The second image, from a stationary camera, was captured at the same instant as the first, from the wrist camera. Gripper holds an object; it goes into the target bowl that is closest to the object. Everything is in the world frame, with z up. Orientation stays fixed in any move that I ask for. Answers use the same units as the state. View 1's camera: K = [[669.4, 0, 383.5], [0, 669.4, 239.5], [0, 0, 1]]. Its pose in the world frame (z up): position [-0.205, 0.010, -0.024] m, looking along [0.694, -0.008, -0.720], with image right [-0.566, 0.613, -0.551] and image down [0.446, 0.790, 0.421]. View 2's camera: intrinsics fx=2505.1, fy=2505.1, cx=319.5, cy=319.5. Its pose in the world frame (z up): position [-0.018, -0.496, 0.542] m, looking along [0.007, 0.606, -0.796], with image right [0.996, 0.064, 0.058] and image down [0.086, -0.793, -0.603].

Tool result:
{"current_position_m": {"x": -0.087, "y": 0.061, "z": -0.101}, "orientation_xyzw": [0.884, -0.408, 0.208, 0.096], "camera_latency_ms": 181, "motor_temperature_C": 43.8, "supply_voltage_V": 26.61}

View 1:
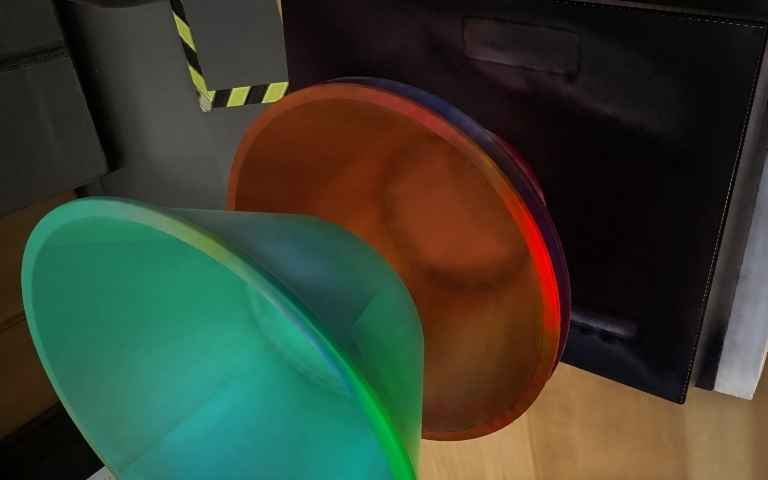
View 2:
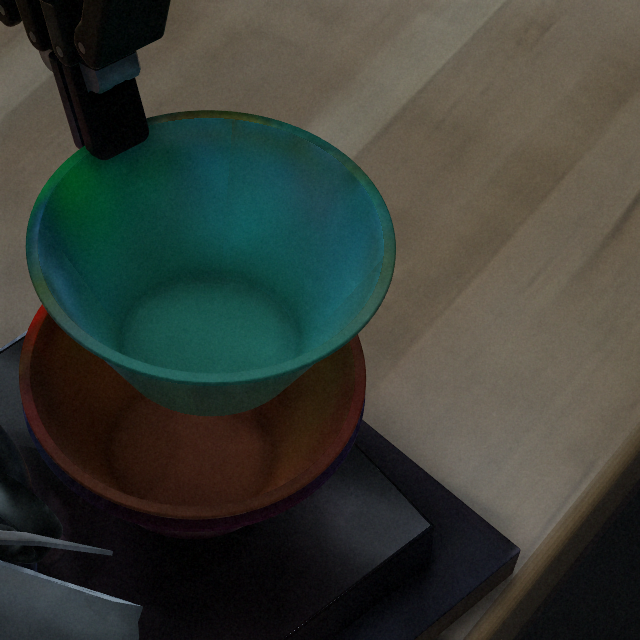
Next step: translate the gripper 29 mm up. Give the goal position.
{"x": -0.087, "y": 0.061, "z": -0.072}
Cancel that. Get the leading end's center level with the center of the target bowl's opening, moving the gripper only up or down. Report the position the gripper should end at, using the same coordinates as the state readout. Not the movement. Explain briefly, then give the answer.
Now at {"x": -0.087, "y": 0.061, "z": -0.101}
Move by {"x": 0.000, "y": 0.000, "z": -0.014}
x: -0.087 + 0.000 = -0.087
y: 0.061 + 0.000 = 0.061
z: -0.101 - 0.014 = -0.115
Answer: {"x": -0.087, "y": 0.061, "z": -0.115}
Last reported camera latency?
181 ms
